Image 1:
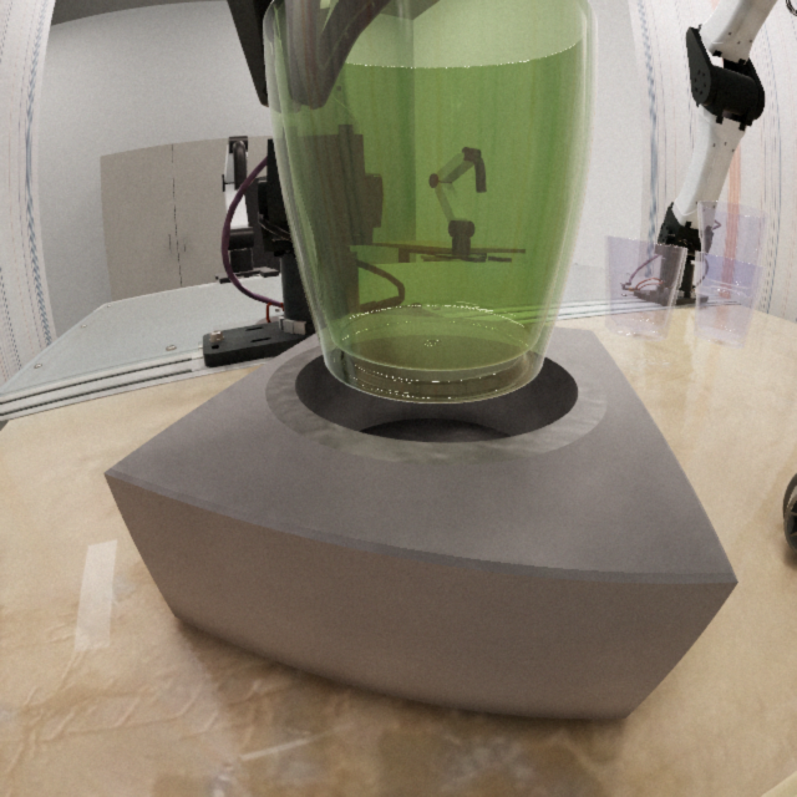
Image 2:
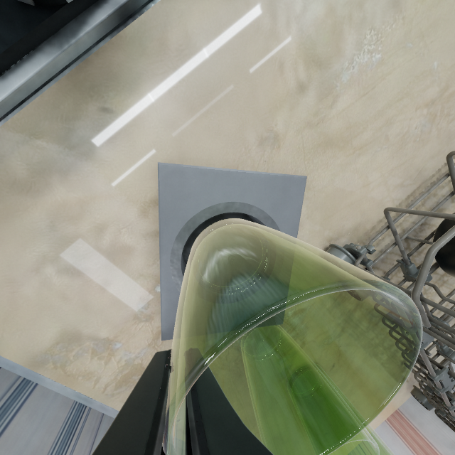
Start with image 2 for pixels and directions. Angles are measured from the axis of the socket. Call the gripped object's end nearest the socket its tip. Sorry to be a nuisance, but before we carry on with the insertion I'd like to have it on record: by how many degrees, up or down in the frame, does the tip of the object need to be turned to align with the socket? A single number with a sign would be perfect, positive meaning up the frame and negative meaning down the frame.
-5°

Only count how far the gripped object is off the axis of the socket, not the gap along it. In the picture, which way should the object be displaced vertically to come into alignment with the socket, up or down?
Down

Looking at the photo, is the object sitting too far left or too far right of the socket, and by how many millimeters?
Too far left, 1.7 mm

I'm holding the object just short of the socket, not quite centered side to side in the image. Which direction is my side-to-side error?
Leftward.

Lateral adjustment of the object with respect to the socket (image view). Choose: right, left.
Right
